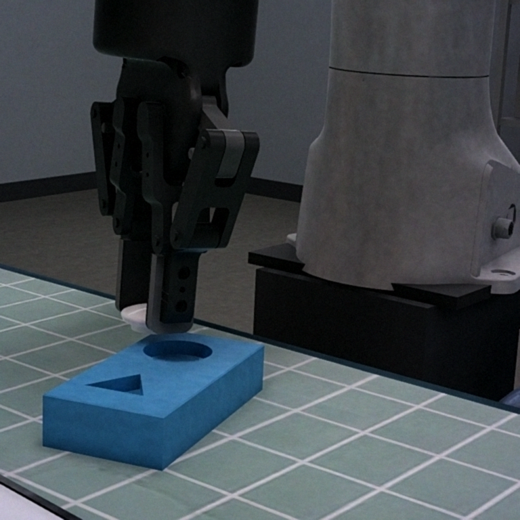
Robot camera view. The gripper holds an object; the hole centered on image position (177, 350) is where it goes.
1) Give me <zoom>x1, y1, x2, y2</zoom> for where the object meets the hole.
<zoom>20, 210, 230, 420</zoom>
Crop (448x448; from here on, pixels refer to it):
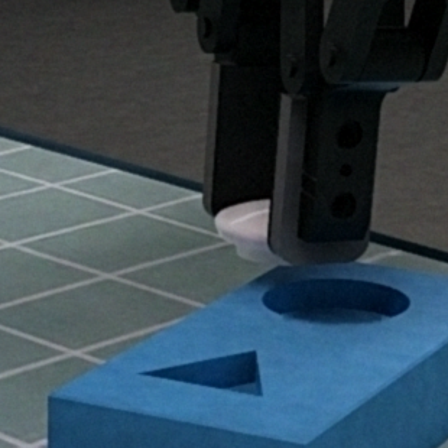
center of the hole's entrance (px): (336, 300)
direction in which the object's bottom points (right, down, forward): [-0.08, 0.98, 0.20]
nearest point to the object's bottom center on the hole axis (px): (337, 277)
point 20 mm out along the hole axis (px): (338, 213)
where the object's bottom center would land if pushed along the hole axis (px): (278, 276)
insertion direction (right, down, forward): [-0.04, 0.97, 0.23]
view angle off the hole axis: 72°

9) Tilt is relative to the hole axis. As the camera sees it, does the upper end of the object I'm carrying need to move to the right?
No

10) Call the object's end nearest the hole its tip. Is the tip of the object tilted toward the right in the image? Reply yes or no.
no
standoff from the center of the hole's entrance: 5.4 mm
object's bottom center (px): (278, 253)

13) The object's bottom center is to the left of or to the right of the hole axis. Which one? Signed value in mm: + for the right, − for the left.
-13.2

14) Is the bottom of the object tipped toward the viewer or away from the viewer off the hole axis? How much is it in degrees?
1° toward
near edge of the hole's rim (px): (336, 323)

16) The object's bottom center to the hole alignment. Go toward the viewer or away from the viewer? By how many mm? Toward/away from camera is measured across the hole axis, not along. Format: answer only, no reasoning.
17.2 mm toward
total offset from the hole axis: 21.7 mm
